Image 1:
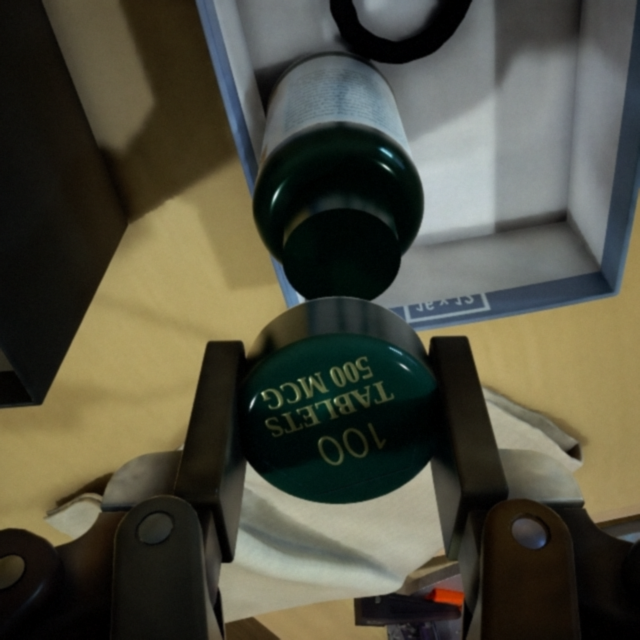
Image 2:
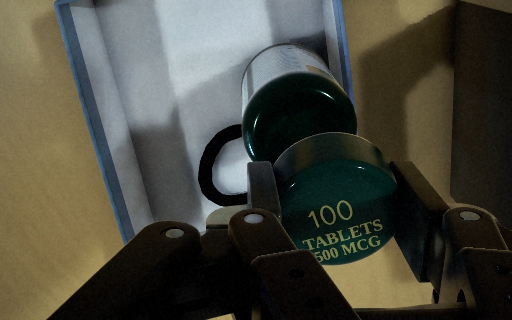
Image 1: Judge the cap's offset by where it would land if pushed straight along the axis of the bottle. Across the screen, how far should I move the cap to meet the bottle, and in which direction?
2.6 mm to the right
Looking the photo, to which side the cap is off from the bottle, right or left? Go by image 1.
Left
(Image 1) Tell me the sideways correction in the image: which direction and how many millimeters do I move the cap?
Right, 2.6 mm
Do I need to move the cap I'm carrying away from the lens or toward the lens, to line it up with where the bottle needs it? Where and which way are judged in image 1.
I need to move it toward the lens.
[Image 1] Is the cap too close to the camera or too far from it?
Too far
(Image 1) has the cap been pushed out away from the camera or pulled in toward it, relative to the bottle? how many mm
pushed out away from the camera, 3.9 mm
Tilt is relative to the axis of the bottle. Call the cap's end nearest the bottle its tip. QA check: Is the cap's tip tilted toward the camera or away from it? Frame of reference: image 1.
The tip is tilted 11° away from the camera.
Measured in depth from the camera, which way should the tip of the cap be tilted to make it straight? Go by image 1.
Toward the camera
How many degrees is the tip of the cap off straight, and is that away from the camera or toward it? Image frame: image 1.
11°, away from the camera
